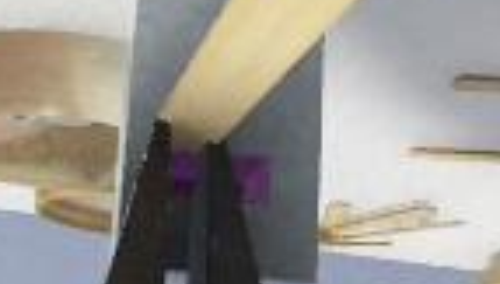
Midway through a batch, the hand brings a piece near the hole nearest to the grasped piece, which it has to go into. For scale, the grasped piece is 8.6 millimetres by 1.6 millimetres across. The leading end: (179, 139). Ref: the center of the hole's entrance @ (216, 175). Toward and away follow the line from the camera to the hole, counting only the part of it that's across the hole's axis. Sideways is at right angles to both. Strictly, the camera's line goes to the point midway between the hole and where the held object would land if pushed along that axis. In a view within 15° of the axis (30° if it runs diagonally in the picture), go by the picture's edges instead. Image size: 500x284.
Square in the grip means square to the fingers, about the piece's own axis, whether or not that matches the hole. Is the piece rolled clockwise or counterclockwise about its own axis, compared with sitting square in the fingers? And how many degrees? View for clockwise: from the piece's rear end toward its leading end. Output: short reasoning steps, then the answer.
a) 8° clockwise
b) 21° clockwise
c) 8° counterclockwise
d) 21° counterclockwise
Across its leading end, its midline runs from (154, 126) to (204, 152)
Square in the fingers, that would run from (151, 135) to (207, 143)
So it's rolled about 21° clockwise
Final answer: b
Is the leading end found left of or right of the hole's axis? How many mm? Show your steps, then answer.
Leading end at (179, 139), hole at (216, 175)
Gap along the axis ≈ 5.3 mm
Pushed straight in, it lands at (175, 148)
Its miss has a component of 48.2 px left
Scale that way ≈ 6.89 px/mm
Offset = 48.2 / 6.89 = 7.0 mm
Final answer: 7.0 mm left
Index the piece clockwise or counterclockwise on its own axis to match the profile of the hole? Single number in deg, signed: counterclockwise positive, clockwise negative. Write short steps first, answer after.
Across its leading end, its midline runs from (154, 126) to (204, 152)
Matched to the hole, that would run from (151, 136) to (207, 142)
So it's rolled about 22° clockwise
Final answer: 22
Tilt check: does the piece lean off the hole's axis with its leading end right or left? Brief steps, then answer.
Leading end at (179, 139)
50 mm back along its center line: (266, 25)
If it were straight, that would be at (231, 4)
The difference has a component of 40.7 px right
At about 10.64 px/mm, that's 40.7 / 10.64 = 3.8 mm
Its rear end leans asin(3.8 / 50) = 4° that way, so its leading end points left
Final answer: Left
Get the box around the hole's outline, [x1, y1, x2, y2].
[169, 150, 262, 200]
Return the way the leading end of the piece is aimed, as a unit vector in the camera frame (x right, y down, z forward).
[-0.11, 0.22, 0.97]
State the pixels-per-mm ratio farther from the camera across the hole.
6.7
